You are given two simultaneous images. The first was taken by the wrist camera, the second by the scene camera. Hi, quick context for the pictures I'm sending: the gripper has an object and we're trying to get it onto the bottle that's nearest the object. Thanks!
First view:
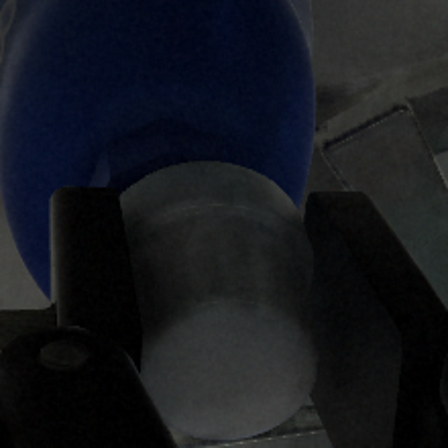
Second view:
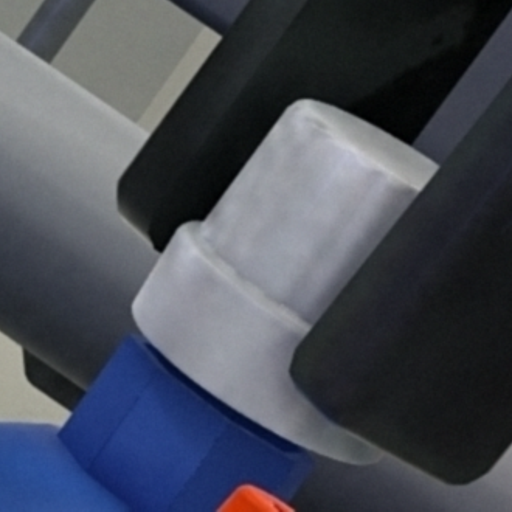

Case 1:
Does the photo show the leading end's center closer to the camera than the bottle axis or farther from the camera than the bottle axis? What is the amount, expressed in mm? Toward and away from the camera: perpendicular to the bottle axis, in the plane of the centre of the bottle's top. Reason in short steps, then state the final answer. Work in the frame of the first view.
The first view: leading end at [199, 249], bottle at [171, 227]
The second view: leading end at [253, 383], bottle at [222, 396]
Let g be the gap along the axis, d the offset away from the first view's camera, and s the offset to the right in the first view
s ≈ 2.7 mm
In the first view it looks 3.1 mm out along the axis: 0.42 g + 0.91 d - 0.02 s = 3.1
In the second view it looks 2.4 mm out along the axis: 0.99 g - 0.11 d - 0.06 s = 2.4
Solving: g = 2.8 mm, d = 2.2 mm
So: 2.2 mm farther
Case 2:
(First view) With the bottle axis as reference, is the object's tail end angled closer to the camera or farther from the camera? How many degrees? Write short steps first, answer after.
If it were straight, the object would be seen about 26° from end-on
It's seen about 34° from end-on
Its tail end leans 34 - 26 = 8° farther from the camera, so its leading end points closer to the camera
So: 8° farther
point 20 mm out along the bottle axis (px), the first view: [186, 305]
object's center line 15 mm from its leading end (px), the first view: [216, 325]
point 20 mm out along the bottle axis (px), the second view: [354, 209]
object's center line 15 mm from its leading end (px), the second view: [343, 238]
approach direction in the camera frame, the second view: [-0.56, 0.82, 0.09]
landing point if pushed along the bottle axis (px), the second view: [234, 410]
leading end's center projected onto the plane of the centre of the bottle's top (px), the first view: [197, 239]
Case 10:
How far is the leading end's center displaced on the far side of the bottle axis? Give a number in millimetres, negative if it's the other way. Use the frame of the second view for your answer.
-3.1
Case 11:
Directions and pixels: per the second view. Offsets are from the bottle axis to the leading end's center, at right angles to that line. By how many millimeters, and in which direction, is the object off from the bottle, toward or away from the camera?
3.1 mm toward the camera
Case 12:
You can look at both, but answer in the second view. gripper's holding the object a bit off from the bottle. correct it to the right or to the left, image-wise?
to the left
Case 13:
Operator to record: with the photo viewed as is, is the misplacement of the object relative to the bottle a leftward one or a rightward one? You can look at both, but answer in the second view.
Rightward
